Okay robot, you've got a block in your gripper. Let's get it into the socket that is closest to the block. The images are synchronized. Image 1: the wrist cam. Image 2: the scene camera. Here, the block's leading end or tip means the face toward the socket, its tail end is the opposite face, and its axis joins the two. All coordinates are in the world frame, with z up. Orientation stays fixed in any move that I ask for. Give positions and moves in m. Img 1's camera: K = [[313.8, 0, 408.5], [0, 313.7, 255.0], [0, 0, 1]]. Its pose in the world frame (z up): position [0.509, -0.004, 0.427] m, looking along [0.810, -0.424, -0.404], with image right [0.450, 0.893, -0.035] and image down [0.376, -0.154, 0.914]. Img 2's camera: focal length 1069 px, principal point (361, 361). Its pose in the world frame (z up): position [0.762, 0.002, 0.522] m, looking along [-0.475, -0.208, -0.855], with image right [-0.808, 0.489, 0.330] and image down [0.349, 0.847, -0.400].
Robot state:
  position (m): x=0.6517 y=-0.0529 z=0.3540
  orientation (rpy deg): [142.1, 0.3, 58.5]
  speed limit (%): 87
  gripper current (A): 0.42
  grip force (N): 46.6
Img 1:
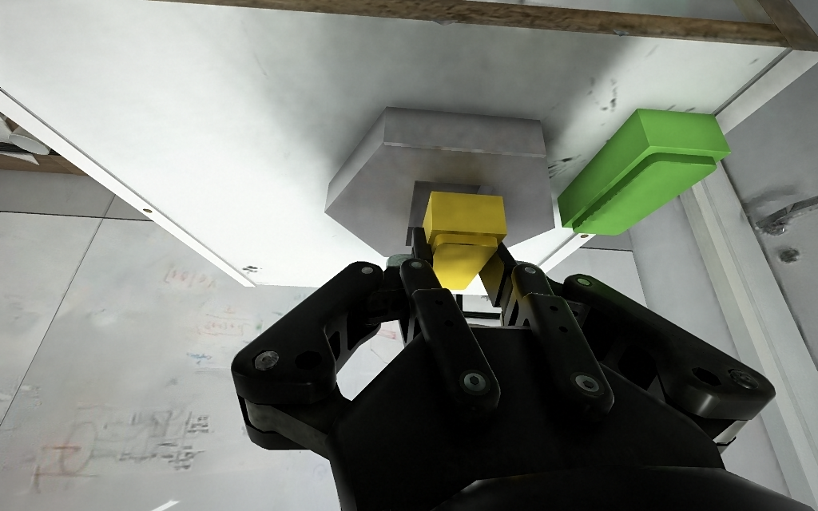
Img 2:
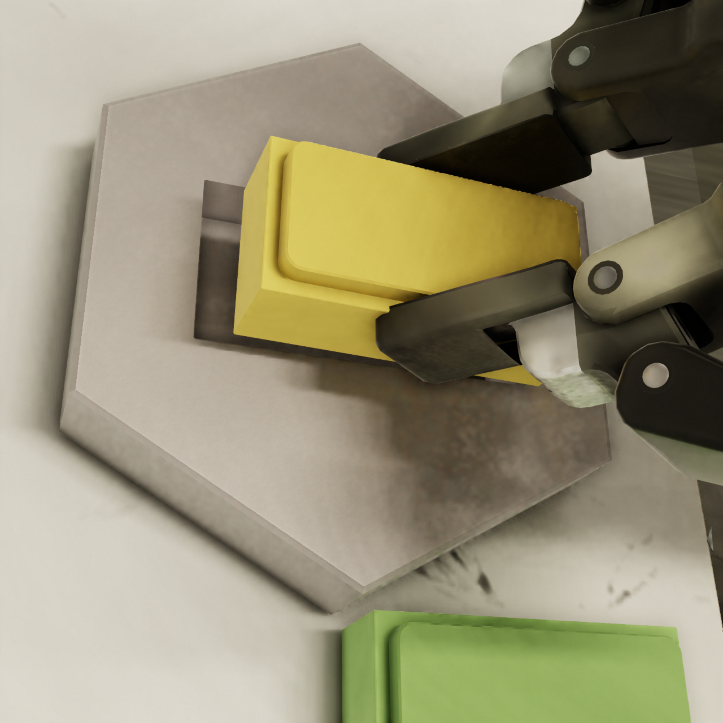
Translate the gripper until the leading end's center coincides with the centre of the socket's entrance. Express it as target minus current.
x=0.0013 y=-0.0060 z=-0.0070

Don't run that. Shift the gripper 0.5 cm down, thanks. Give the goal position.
x=0.6517 y=-0.0529 z=0.3490

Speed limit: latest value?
87%
